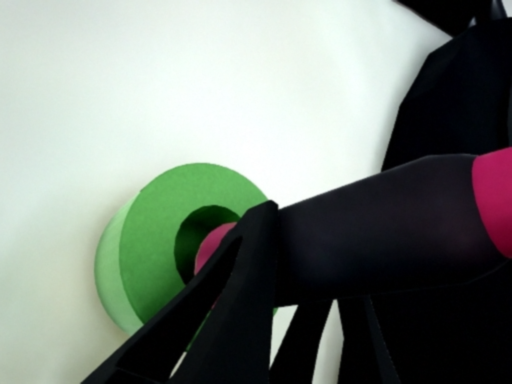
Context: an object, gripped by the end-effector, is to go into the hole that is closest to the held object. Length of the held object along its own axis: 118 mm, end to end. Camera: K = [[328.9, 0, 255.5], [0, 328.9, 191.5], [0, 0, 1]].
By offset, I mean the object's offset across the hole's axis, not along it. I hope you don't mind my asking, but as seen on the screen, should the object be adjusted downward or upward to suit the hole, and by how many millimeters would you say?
Upward, 9.5 mm
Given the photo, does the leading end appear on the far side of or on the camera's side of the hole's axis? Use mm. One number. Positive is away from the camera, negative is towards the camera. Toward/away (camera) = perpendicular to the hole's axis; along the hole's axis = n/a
4.3
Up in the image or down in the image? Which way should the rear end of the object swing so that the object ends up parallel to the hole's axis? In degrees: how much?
Up, 0.2 degrees
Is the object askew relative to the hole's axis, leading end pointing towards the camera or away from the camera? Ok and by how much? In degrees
0.0 degrees
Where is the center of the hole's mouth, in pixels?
(217, 251)
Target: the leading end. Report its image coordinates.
(234, 269)
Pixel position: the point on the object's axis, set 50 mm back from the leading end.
(315, 255)
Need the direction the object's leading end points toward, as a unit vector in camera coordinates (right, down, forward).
[-0.58, 0.27, 0.77]
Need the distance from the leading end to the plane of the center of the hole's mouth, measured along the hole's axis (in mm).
3.6 mm
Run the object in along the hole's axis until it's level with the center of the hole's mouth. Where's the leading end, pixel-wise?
(230, 270)
